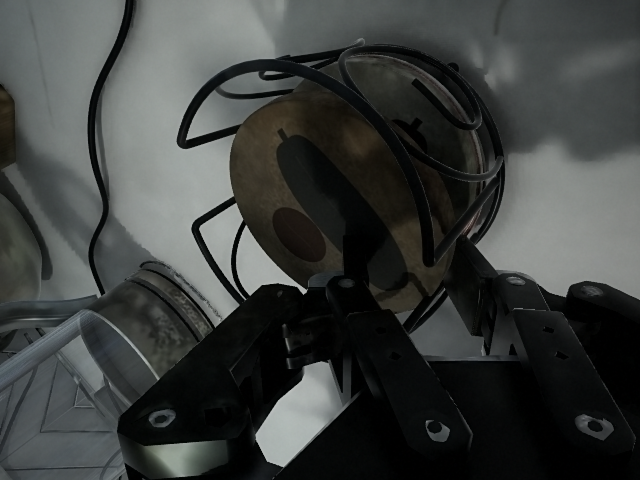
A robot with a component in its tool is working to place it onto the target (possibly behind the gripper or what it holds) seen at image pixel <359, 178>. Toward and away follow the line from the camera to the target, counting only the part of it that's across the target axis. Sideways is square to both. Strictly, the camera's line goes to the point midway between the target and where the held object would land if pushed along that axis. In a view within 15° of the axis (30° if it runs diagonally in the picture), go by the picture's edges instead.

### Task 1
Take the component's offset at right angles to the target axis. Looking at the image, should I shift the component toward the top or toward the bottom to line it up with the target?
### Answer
Shift it toward the top of the image.
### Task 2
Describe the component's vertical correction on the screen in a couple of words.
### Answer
Move it up
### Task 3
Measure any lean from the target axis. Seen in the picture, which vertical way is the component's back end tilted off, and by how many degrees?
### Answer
Down, 7°
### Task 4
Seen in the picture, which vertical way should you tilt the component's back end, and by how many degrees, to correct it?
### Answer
Up, 7°
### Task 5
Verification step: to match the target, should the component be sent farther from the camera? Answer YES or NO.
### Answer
YES
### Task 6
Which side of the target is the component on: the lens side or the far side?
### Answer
the lens side
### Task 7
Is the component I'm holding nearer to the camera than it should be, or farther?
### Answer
It's nearer than it should be.
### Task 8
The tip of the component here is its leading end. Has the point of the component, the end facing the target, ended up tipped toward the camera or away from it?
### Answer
Toward the camera
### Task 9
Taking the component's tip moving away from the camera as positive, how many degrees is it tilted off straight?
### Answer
-4°
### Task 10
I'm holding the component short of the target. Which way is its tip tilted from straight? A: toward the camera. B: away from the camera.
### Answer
A
